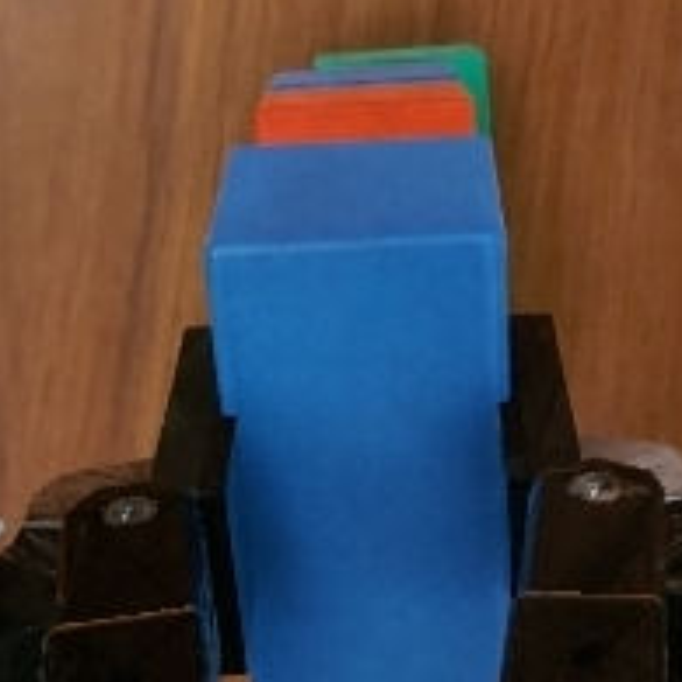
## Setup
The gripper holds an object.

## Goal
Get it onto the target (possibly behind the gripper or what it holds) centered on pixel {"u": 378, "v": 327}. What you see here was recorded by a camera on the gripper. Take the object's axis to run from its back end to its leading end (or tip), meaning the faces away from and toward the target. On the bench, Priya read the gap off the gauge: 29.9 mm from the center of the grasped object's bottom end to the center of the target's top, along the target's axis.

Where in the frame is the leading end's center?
[375, 380]
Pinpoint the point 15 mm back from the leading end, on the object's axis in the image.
[375, 443]
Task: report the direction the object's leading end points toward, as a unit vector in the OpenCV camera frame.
[-0.06, -0.44, 0.90]
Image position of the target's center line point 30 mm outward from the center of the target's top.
[381, 382]
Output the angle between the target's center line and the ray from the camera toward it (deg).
12
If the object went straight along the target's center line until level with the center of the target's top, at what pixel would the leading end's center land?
[373, 326]
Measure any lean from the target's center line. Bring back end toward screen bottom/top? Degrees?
Toward screen top, 13°
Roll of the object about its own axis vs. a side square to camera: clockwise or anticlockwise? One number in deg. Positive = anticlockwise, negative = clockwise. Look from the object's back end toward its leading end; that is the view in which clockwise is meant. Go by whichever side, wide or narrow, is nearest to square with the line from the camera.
4
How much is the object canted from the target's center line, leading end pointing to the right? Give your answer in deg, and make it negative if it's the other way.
1
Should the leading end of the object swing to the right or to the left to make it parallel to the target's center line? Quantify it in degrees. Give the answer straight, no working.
1 degree left
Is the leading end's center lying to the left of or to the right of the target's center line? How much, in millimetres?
0.7 mm left
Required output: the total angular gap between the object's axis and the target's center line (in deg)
13
